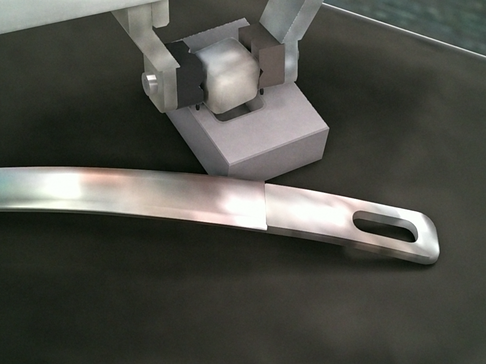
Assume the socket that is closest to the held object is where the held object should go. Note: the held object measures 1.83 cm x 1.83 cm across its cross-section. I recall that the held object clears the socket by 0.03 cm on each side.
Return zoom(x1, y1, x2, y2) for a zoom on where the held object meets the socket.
zoom(140, 0, 290, 150)
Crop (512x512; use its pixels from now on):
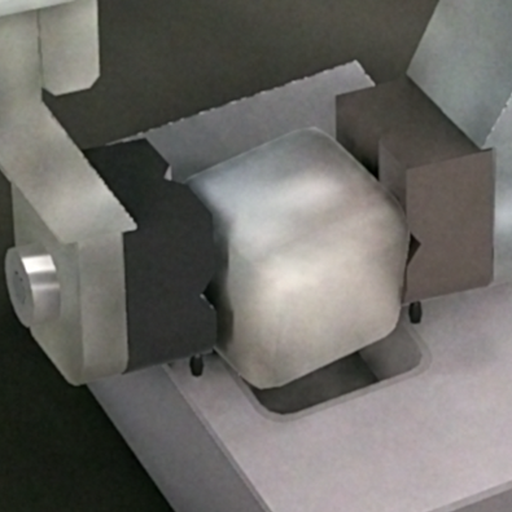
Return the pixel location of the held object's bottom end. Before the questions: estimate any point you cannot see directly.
(280, 322)
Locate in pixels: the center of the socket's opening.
(306, 329)
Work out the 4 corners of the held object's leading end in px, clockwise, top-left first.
(162, 305), (301, 242), (399, 338), (259, 405)
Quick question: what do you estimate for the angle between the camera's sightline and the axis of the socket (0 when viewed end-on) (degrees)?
42.4
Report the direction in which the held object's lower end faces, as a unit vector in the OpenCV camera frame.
[-0.09, 0.67, 0.74]
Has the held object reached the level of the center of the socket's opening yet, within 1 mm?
No
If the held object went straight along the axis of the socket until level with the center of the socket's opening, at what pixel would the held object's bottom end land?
(276, 349)
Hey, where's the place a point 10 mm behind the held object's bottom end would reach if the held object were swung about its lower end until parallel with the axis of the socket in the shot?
(291, 255)
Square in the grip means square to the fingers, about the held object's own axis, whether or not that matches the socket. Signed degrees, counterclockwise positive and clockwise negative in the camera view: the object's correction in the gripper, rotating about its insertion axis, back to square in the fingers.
-13.9°
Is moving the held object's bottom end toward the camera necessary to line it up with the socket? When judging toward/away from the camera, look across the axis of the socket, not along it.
No
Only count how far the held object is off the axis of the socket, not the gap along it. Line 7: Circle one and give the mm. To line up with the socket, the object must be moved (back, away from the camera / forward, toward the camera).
Back, away from the camera, 3.5 mm
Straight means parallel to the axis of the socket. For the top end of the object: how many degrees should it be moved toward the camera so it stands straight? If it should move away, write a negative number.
+3.2°
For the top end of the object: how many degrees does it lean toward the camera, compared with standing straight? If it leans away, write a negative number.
-3.2°
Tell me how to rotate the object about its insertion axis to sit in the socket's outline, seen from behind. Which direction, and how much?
Clockwise, 6.3 degrees
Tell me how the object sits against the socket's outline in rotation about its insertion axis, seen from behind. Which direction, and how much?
Counterclockwise, 6.3 degrees
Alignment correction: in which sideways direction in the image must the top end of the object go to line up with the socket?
Right
